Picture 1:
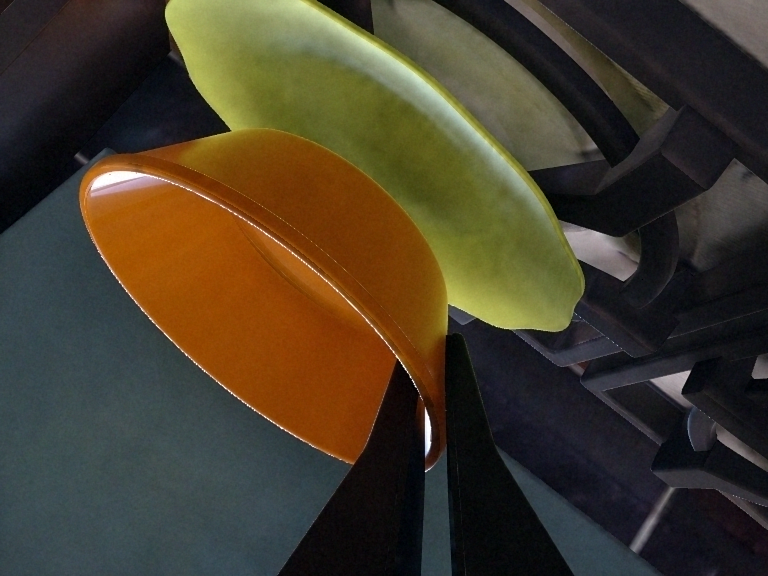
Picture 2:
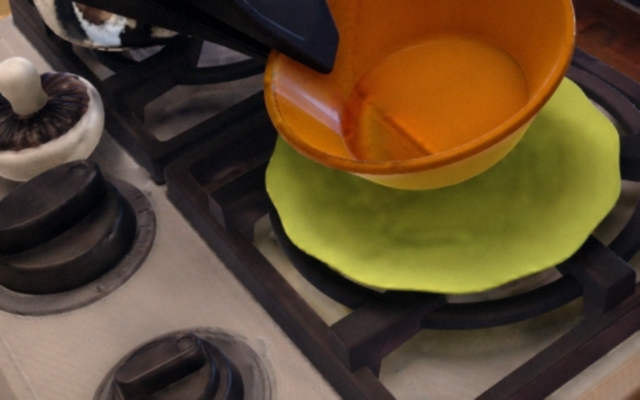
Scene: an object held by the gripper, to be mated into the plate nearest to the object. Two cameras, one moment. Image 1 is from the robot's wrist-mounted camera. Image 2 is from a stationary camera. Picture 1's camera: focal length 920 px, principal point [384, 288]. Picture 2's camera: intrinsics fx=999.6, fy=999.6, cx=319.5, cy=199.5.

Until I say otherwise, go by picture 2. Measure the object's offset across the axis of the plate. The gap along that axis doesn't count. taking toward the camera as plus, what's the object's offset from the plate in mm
-0.9 mm
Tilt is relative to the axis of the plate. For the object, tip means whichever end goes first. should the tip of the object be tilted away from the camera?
no
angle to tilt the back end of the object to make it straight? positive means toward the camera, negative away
-6.2°
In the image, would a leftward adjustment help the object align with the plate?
No
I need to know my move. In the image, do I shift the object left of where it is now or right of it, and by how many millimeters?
Right of it, 4.0 mm
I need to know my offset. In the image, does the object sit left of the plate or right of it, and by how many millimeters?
Left of it, 4.0 mm
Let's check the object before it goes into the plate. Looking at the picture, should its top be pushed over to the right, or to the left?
Right
